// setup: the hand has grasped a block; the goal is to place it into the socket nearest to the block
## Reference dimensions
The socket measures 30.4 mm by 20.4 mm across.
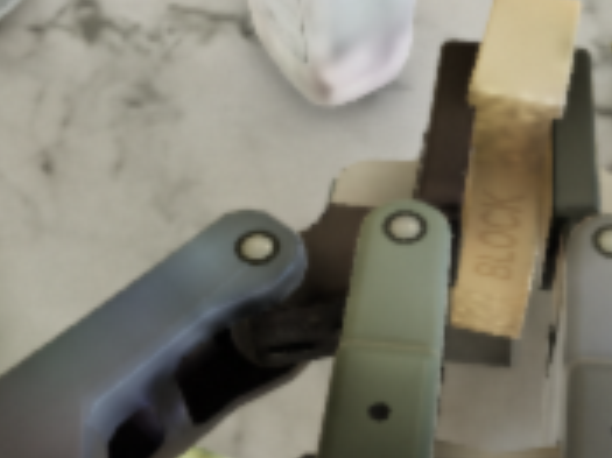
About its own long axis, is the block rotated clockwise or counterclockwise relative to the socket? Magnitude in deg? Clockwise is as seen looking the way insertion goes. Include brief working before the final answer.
Across its lower end, its midline runs from [462, 279] to [529, 291]
Matched to the socket, that would run from [461, 282] to [529, 288]
So it's rolled about 7° clockwise
Final answer: 7° clockwise
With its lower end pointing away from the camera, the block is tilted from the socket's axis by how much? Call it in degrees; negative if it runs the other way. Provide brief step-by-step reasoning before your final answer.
If it were straight, the block would be seen about 32° from end-on
It's seen about 31° from end-on
Its upper end leans 32 - 31 = 1° closer to the camera, so its lower end points farther from the camera
Final answer: 1
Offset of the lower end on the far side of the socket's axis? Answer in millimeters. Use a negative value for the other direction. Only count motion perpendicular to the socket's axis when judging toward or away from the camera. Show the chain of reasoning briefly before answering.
Lower end at [495, 285], socket at [478, 307]
Gap along the axis ≈ 17.4 mm
Pushed straight in, it lands at [489, 324]
Its miss has a component of 15.4 px closer to the camera
Scale that way ≈ 3.65 px/mm
Offset = 15.4 / 3.65 = 4.2 mm
Final answer: -4.2
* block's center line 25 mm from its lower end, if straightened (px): [504, 220]
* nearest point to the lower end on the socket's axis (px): [483, 268]
